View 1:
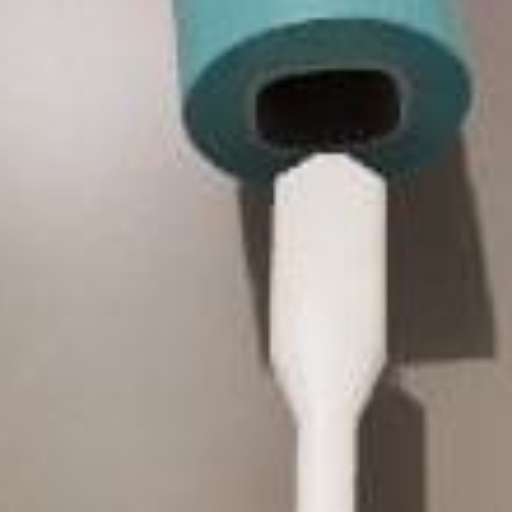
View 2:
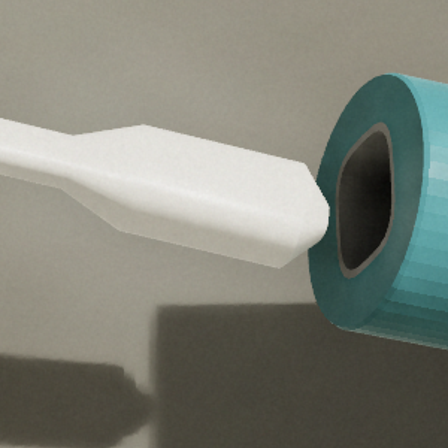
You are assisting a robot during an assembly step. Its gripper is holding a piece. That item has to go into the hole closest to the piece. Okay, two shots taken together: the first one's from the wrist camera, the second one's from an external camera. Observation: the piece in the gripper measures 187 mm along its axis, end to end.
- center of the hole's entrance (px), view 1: [328, 109]
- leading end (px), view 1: [330, 161]
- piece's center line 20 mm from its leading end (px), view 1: [328, 320]
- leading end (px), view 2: [323, 223]
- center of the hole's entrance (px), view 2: [364, 200]
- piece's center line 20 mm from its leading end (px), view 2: [163, 185]
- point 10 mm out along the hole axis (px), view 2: [288, 184]
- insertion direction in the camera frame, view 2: [0.90, 0.18, 0.40]
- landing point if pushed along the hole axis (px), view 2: [338, 226]
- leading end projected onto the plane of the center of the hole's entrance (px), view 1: [328, 148]
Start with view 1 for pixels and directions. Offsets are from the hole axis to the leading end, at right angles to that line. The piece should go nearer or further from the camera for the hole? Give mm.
Nearer, 7 mm.
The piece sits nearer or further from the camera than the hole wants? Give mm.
Further, 7 mm.
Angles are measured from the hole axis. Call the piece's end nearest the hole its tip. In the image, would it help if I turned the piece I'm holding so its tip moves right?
No
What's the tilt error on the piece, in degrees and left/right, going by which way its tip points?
7° right
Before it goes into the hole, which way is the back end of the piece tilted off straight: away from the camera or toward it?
The back end is tilted 7° away from the camera.
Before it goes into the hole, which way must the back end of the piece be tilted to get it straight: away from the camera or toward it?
The back end must be tilted 7° toward the camera.
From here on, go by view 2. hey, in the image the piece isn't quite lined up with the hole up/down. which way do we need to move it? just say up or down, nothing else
up
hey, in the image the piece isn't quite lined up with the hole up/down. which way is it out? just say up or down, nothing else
down
